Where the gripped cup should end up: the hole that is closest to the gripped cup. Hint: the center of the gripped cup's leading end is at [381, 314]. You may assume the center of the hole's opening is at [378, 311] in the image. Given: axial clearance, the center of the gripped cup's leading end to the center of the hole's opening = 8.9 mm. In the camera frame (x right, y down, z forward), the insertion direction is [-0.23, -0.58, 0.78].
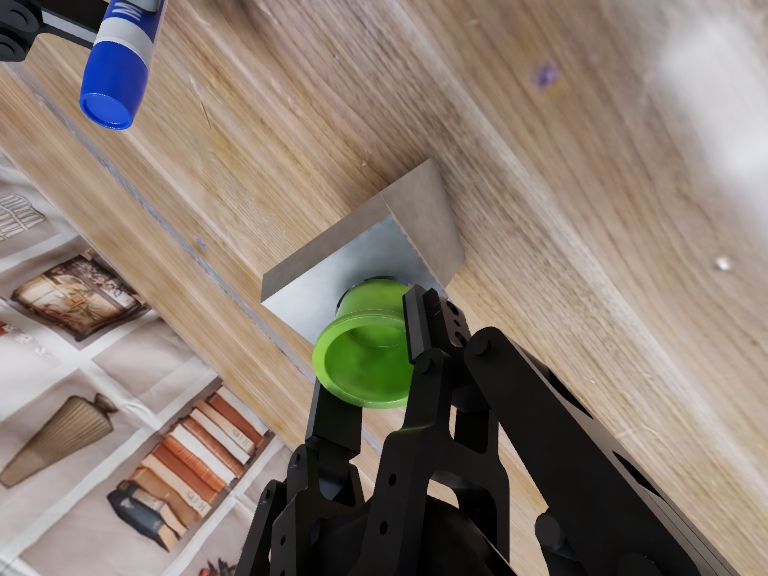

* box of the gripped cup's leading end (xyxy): [339, 278, 423, 345]
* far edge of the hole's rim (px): [387, 339]
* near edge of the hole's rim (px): [367, 278]
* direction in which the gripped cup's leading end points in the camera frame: [0.05, -0.54, 0.84]
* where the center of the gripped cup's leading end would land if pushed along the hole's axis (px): [377, 302]
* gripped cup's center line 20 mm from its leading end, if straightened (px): [391, 343]
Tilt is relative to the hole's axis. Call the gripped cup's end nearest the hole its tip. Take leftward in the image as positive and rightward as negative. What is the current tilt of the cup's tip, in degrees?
-14°
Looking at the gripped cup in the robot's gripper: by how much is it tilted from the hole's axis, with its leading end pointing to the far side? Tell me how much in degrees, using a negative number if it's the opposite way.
+8
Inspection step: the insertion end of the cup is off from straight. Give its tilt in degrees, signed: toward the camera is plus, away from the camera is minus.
-8°
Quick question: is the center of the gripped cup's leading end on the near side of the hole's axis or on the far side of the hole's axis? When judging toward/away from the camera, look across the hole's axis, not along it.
near side
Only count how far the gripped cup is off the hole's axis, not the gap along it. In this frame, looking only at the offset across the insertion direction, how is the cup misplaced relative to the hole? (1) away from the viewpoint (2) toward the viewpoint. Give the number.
2
